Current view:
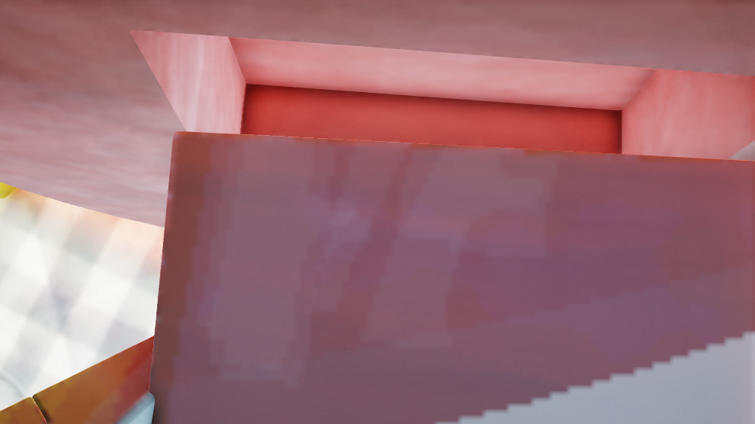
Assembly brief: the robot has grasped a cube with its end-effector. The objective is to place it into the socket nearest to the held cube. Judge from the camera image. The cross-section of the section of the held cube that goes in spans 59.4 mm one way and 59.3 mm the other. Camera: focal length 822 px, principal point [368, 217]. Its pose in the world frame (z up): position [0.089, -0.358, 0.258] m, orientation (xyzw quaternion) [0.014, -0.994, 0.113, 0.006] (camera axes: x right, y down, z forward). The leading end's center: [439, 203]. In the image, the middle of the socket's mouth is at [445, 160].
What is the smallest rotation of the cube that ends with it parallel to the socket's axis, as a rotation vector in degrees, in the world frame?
[2, 0, -1]
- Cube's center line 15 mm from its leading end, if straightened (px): [433, 315]

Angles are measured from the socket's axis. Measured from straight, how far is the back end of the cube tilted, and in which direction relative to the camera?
3°, away from the camera

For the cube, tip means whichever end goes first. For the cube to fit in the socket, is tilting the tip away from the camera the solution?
Yes

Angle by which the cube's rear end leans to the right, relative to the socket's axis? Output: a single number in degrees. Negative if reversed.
+1

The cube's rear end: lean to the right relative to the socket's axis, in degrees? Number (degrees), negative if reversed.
+1
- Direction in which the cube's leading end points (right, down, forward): [0.05, -0.98, 0.18]

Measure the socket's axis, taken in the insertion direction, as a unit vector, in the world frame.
[-0.05, -1.00, 0.00]

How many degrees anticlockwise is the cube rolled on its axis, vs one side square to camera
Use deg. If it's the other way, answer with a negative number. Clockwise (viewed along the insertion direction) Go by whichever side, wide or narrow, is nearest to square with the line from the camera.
-5

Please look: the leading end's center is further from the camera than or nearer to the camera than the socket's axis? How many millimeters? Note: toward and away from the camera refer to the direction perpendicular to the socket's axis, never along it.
13.8 mm further

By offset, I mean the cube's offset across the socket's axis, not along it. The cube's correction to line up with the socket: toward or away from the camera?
Toward
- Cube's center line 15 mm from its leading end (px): [435, 315]
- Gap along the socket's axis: 1.8 mm

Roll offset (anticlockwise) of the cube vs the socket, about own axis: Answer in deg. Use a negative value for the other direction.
0
